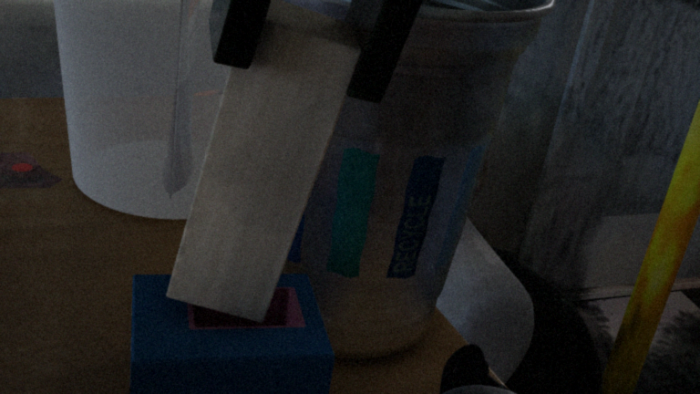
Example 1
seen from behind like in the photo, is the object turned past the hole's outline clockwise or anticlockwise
clockwise

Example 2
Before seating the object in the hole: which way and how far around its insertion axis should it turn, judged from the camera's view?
counterclockwise 13°

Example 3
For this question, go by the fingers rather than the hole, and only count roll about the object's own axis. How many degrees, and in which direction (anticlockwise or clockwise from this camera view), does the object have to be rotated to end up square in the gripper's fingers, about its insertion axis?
12°, anticlockwise

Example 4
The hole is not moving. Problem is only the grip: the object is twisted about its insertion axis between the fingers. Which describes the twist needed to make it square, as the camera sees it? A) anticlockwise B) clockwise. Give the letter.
A

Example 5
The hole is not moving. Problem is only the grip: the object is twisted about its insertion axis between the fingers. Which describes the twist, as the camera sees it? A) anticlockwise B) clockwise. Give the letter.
B

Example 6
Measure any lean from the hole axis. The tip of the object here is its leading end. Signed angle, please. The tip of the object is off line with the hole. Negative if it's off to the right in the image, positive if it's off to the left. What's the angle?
10°

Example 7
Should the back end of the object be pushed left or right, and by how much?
Left, 10°

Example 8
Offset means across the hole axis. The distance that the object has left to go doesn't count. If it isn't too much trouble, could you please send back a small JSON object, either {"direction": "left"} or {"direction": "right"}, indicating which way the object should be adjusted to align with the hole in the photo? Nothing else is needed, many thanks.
{"direction": "right"}

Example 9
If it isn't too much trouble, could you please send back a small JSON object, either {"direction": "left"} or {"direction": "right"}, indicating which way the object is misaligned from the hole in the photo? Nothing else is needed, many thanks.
{"direction": "left"}

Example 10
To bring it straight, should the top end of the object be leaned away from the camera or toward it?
Lean it 6 degrees away from the camera.

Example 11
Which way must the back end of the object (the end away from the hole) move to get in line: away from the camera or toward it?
Away from the camera

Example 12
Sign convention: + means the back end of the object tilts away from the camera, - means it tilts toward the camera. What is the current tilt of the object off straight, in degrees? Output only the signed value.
-6
